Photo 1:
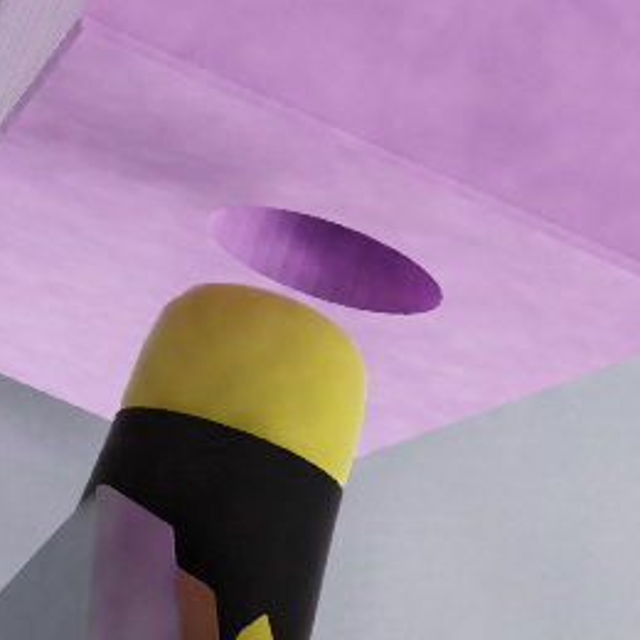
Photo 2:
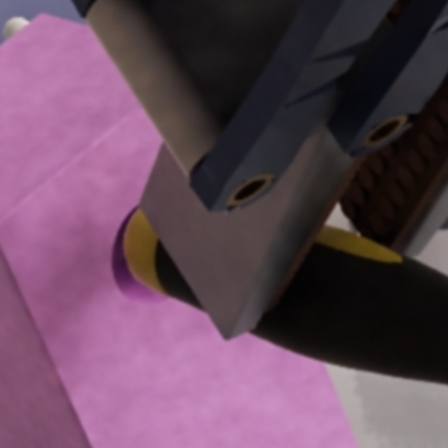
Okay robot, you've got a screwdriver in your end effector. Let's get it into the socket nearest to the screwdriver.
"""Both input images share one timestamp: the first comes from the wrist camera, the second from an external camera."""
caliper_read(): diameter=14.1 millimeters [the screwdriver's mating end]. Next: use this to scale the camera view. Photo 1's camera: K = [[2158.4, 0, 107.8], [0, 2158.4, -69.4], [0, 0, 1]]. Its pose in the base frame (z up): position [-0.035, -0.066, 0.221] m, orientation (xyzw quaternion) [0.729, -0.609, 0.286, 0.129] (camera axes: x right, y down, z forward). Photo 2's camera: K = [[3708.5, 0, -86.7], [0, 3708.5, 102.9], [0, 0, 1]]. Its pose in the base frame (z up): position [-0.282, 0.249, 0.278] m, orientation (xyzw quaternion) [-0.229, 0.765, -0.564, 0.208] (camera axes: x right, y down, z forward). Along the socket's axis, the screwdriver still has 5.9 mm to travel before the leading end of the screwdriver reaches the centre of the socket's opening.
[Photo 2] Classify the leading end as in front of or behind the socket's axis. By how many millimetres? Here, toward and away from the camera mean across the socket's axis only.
in front, 7.4 mm
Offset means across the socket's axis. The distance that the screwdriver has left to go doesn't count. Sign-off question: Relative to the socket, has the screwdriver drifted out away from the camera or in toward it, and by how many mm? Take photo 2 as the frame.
In toward the camera, 7.4 mm
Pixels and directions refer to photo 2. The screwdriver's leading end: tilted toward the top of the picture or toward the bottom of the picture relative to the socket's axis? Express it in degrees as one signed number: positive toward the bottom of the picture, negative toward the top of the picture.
1
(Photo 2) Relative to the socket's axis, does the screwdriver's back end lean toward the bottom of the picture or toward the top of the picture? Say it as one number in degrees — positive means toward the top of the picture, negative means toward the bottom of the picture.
1
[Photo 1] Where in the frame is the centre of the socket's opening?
[323, 261]
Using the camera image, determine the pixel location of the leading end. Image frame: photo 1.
[276, 305]
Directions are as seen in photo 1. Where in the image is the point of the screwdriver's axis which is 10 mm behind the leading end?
[224, 467]
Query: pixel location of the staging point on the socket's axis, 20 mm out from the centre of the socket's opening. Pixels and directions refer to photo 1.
[221, 569]
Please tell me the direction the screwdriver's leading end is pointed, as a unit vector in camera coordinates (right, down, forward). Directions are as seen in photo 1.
[0.33, -0.85, 0.41]
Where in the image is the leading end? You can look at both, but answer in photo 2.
[148, 236]
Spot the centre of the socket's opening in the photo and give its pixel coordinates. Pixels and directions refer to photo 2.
[155, 250]
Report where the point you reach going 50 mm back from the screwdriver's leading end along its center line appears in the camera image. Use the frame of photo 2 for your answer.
[409, 321]
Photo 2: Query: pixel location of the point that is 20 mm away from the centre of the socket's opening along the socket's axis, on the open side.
[252, 283]
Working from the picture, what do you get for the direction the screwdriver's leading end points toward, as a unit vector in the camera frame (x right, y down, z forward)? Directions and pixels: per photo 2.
[-0.60, -0.18, 0.78]
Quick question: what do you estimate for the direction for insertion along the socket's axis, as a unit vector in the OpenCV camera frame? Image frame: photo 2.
[-0.59, -0.19, 0.78]
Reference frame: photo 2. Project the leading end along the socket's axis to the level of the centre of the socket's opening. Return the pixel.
[120, 226]
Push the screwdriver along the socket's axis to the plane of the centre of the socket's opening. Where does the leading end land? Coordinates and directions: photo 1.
[306, 215]
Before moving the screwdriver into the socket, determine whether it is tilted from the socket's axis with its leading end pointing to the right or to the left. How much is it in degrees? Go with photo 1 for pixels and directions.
left, 1°
